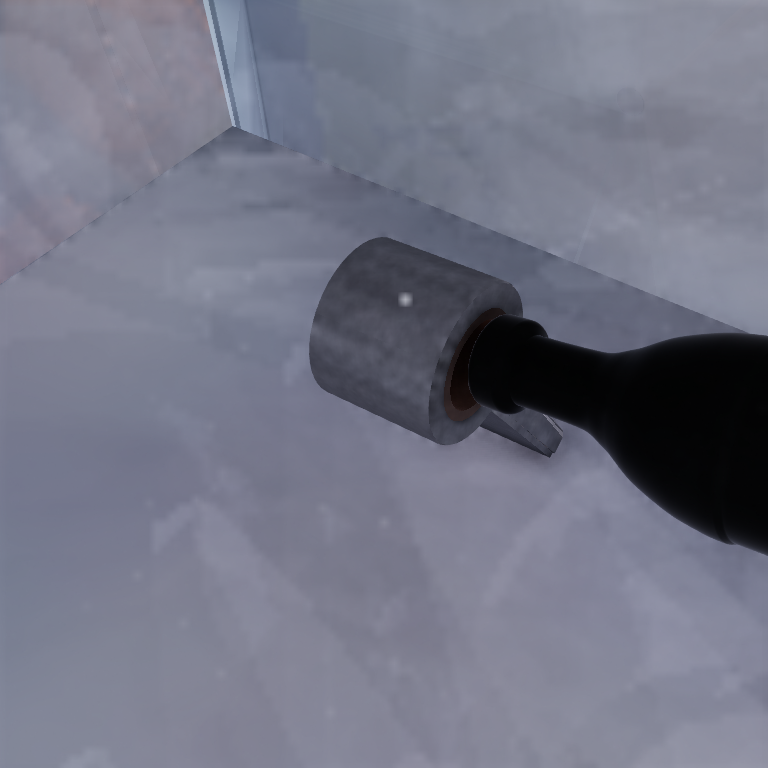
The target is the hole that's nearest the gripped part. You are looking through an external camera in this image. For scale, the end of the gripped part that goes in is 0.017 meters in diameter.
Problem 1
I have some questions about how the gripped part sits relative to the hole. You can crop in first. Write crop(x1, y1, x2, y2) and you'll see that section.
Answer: crop(328, 210, 768, 650)
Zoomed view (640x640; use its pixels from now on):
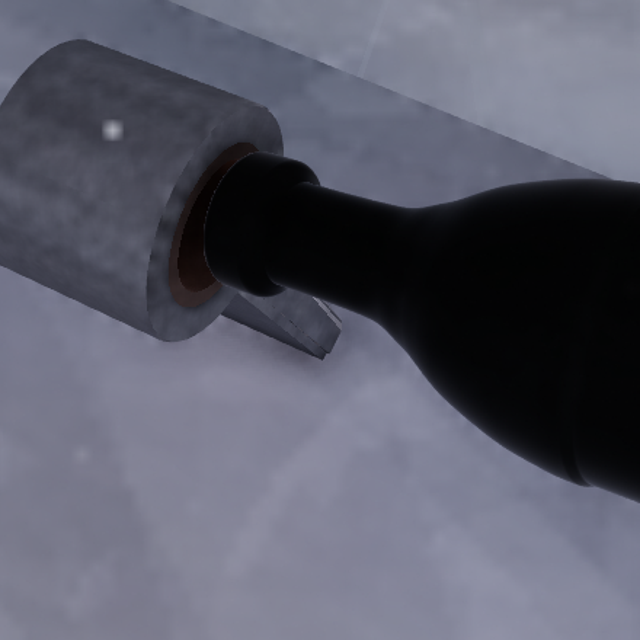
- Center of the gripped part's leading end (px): (240, 217)
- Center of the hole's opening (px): (218, 225)
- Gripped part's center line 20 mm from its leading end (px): (382, 261)
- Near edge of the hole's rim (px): (189, 214)
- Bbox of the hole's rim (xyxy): [178, 158, 255, 292]
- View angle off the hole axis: 65°
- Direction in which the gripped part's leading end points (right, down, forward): [-0.75, -0.27, 0.61]
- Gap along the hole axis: 0.4 cm
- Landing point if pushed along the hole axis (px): (211, 205)
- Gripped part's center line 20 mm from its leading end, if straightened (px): (387, 277)
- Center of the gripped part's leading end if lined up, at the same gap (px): (246, 237)
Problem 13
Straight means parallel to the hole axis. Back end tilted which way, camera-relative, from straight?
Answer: Toward the camera.
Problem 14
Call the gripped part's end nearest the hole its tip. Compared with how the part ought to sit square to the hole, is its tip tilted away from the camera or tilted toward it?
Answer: Away from the camera
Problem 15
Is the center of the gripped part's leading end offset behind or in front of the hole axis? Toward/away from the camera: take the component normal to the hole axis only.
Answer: In front
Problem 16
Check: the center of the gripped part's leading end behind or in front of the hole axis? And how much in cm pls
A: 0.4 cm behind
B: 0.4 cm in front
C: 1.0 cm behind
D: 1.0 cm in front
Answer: B
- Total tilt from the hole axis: 10°
